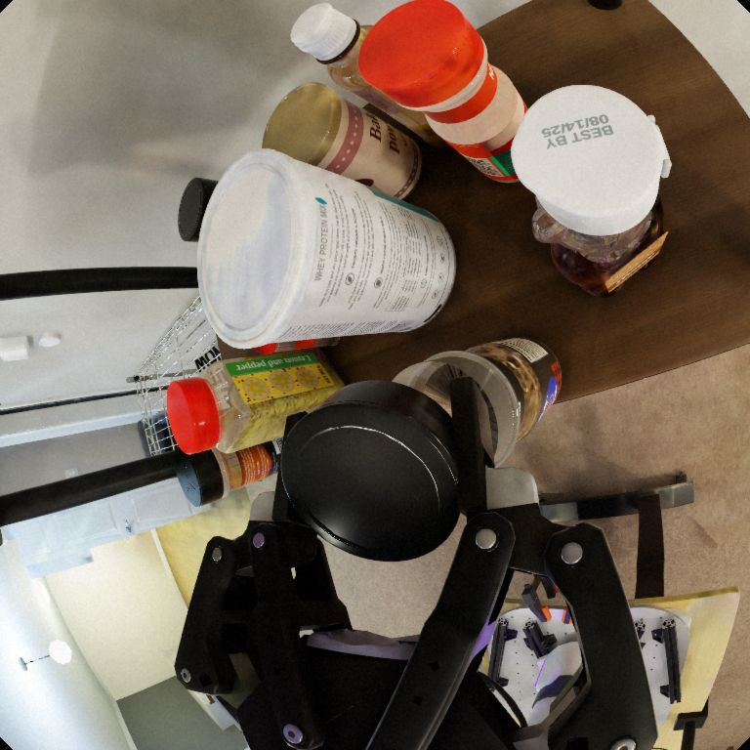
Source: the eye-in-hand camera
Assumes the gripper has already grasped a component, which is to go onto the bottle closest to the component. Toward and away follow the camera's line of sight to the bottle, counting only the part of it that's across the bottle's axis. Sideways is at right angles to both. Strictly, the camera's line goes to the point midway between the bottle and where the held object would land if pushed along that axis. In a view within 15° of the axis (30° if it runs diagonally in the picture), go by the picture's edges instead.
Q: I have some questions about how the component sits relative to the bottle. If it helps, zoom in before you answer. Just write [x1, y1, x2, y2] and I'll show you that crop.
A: [190, 290, 570, 670]
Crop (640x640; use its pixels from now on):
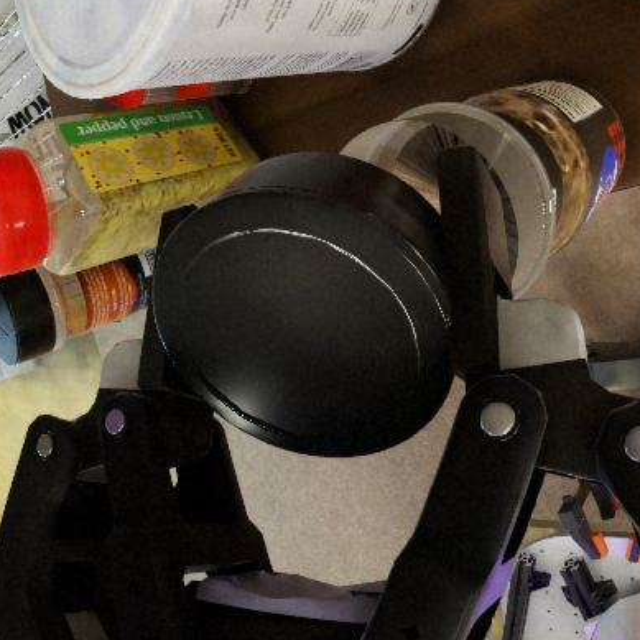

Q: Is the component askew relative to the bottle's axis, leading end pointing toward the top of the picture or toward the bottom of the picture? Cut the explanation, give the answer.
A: up

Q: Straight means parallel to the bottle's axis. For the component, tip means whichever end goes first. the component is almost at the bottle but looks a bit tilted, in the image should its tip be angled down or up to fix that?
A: its tip should be angled down.

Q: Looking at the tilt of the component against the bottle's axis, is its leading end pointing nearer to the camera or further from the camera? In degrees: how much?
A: further, 10.9 degrees

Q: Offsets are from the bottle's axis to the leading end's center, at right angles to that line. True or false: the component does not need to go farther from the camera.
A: True

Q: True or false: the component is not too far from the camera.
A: False

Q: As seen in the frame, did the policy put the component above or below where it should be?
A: Below

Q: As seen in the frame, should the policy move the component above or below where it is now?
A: Above
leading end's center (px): (327, 285)
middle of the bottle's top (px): (446, 213)
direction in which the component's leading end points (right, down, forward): [0.32, -0.29, 0.90]
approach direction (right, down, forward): [0.61, -0.14, 0.78]
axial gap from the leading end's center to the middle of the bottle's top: 42 mm
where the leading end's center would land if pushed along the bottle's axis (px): (430, 228)
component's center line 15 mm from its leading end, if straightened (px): (273, 314)
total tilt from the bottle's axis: 20.1 degrees
